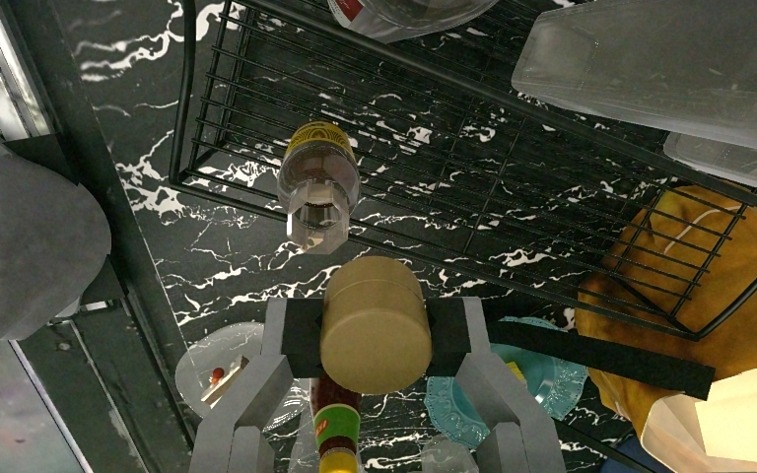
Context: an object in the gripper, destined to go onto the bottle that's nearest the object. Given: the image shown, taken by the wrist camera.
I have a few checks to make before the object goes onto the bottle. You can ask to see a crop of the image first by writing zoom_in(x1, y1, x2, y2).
zoom_in(230, 140, 470, 380)
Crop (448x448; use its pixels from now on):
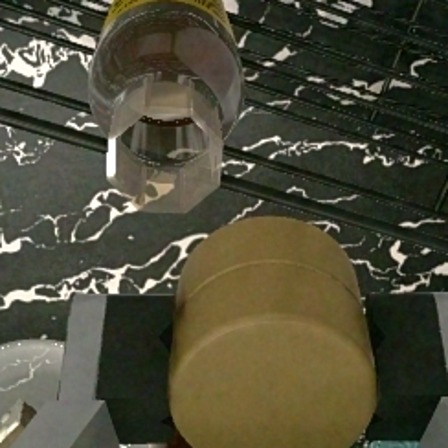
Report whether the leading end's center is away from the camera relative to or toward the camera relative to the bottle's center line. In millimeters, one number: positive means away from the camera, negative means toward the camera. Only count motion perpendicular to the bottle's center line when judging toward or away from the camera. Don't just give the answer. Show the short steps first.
Leading end at (267, 291), bottle at (165, 161)
Gap along the axis ≈ 36.5 mm
Pushed straight on, it lands at (249, 203)
Its miss has a component of 50.5 px away from the camera
Scale that way ≈ 4.59 px/mm
Offset = 50.5 / 4.59 = 11.0 mm
So: 11.0
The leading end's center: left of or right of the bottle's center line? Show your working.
Leading end at (267, 291), bottle at (165, 161)
Gap along the axis ≈ 36.5 mm
Pushed straight on, it lands at (249, 203)
Its miss has a component of 79.1 px right
Scale that way ≈ 4.97 px/mm
Offset = 79.1 / 4.97 = 15.9 mm
So: right
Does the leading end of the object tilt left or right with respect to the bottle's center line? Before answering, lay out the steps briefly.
Leading end at (267, 291)
20 mm back along its center line: (272, 372)
If it were straight, that would be at (282, 360)
The difference has a component of 10.7 px left
At about 6.99 px/mm, that's 10.7 / 6.99 = 1.5 mm
Its tail end leans asin(1.5 / 20) = 4° that way, so its leading end points right
So: right
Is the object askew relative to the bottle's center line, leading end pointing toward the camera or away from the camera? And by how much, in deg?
5 degrees toward
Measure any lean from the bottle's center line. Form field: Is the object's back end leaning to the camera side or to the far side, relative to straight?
The back end leans 5° to the far side.
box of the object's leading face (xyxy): [178, 214, 356, 361]
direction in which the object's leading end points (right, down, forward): [-0.04, -0.46, 0.89]
